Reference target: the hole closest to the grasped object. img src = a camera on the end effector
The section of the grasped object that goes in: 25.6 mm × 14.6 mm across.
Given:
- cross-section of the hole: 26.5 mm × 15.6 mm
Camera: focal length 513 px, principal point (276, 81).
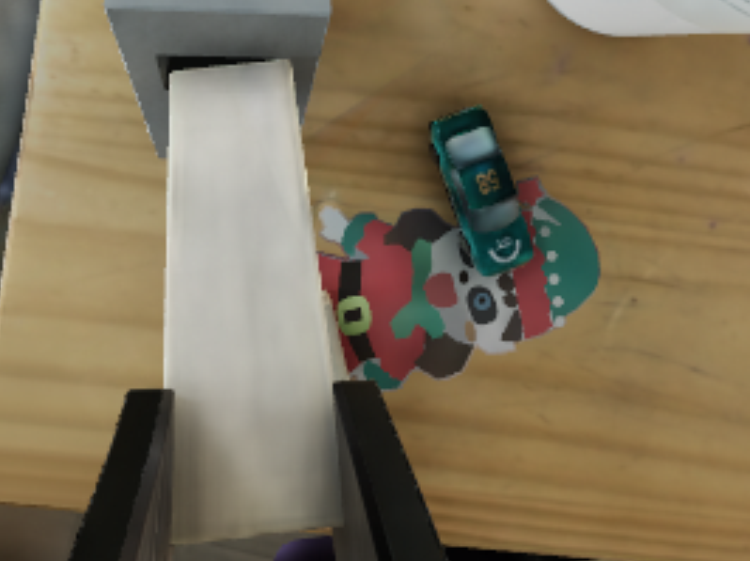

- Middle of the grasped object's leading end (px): (234, 82)
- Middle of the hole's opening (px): (218, 74)
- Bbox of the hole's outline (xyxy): [155, 54, 277, 92]
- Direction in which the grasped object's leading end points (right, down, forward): [-0.09, -0.83, 0.55]
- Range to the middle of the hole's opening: 11.9 cm
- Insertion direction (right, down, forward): [-0.01, -0.87, 0.50]
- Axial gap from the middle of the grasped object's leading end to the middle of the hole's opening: 3.6 mm
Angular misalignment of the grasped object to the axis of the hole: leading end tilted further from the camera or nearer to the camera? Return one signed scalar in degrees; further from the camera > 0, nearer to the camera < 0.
4
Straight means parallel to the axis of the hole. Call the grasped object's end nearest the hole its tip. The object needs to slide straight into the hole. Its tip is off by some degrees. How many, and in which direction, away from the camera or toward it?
4 degrees, away from the camera.
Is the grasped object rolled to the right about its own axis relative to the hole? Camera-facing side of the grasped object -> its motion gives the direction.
No
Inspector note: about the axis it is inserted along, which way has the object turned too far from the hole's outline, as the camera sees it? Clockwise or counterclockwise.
counterclockwise
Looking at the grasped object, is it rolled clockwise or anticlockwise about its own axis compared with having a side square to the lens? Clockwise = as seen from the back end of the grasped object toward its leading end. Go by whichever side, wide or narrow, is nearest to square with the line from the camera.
Anticlockwise
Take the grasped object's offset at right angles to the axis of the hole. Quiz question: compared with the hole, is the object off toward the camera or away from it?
Toward it
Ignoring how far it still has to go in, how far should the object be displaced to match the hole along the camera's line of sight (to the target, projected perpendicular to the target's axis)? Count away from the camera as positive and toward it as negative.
+3.1 mm
